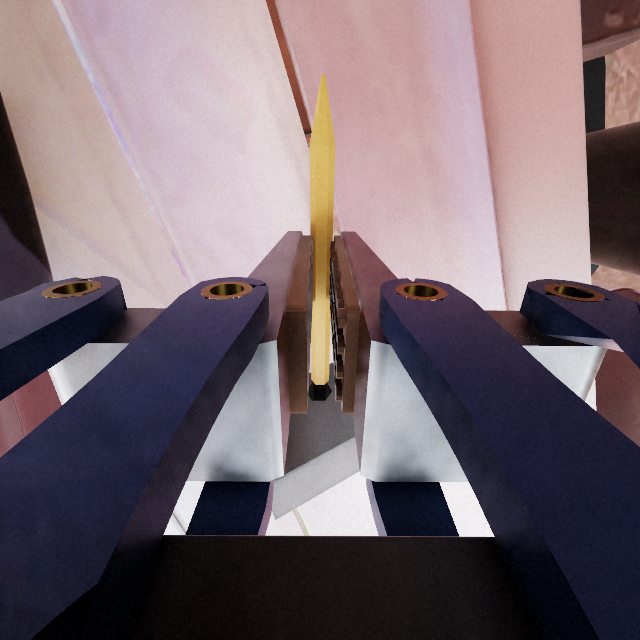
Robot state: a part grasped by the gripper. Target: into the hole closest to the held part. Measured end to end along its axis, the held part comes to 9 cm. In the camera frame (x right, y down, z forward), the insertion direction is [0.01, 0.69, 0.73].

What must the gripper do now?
Swing the part's back end 16° toward the camera, pivoting on its leading end. Then push it straight in.
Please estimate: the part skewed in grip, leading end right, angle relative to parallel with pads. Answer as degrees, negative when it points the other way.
0
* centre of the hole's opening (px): [319, 390]
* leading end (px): [320, 379]
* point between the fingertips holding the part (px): [321, 270]
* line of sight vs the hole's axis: 32°
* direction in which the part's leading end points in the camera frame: [-0.01, 0.86, 0.51]
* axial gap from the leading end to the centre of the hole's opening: 7.4 mm
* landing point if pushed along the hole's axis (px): [320, 390]
